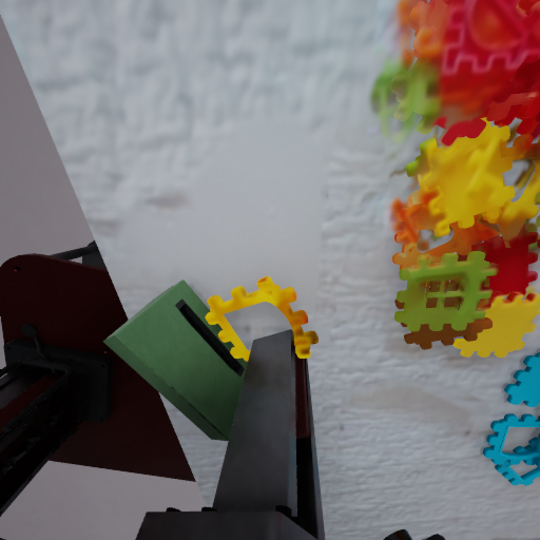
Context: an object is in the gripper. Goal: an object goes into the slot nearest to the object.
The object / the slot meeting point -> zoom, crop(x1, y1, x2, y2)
crop(160, 250, 350, 440)
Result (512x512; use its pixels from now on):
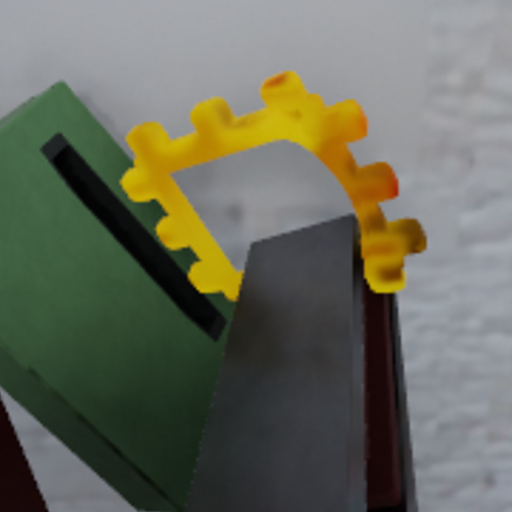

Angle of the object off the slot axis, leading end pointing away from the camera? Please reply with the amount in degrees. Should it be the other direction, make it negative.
-11.6

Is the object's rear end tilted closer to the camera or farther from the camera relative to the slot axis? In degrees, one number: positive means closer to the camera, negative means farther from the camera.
-11.6
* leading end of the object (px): (162, 235)
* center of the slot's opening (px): (140, 244)
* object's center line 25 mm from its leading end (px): (260, 210)
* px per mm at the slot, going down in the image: 4.6
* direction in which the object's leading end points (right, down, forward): [-0.88, 0.32, 0.36]
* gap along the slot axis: 8.5 mm
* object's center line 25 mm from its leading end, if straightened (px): (245, 211)
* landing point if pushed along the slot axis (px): (138, 243)
